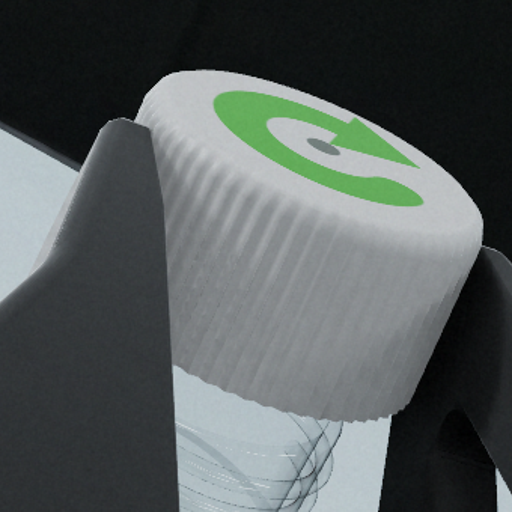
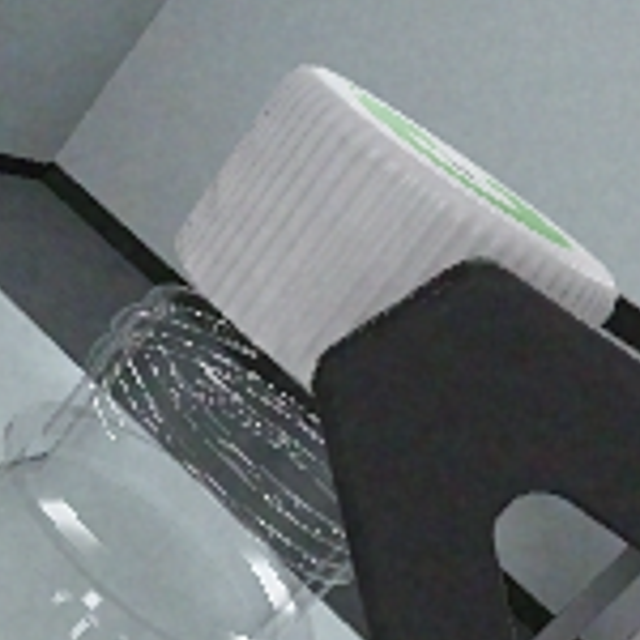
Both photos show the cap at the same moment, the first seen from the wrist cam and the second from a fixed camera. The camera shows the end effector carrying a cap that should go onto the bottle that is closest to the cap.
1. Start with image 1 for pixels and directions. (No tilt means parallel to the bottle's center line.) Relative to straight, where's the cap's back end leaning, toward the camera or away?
It's leaning away from the camera.
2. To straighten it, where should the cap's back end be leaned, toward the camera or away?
It should be leaned toward the camera.
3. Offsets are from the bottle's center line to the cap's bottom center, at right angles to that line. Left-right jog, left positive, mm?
2 mm
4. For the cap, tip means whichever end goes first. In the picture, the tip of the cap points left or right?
right
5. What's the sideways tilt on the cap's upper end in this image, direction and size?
Left, 4°
